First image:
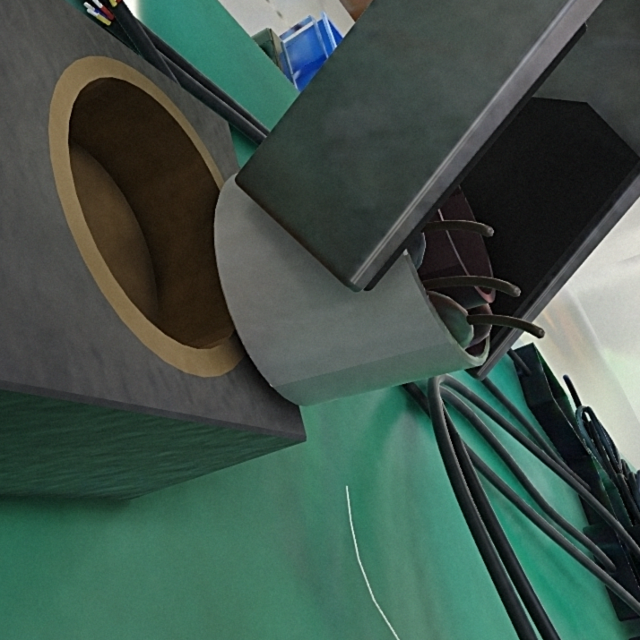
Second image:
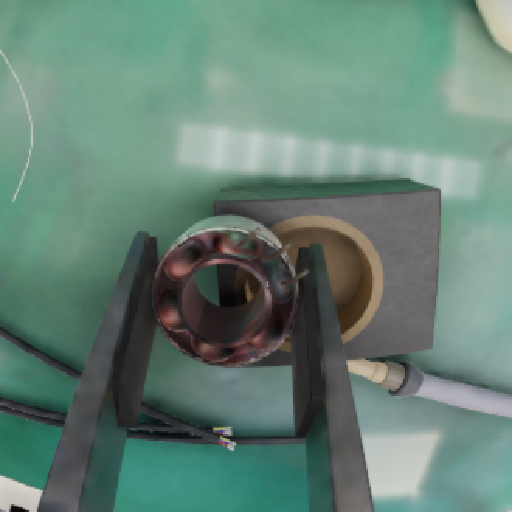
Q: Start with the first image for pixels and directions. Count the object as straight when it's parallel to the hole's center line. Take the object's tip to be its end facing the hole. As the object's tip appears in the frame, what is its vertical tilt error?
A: Tip tilted up
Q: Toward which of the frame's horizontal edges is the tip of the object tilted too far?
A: Toward the top edge
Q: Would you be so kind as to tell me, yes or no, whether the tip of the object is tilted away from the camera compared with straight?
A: Yes
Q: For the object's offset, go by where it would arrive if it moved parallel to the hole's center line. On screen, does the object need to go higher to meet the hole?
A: Yes
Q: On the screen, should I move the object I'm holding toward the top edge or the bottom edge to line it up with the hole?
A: top
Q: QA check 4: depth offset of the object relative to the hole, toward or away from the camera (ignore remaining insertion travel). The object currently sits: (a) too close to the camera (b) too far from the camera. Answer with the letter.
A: b
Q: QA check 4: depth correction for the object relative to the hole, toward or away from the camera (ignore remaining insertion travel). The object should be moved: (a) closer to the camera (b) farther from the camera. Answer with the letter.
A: a
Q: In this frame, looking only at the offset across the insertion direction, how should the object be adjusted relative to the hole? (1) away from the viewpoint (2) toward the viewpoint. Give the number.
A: 2
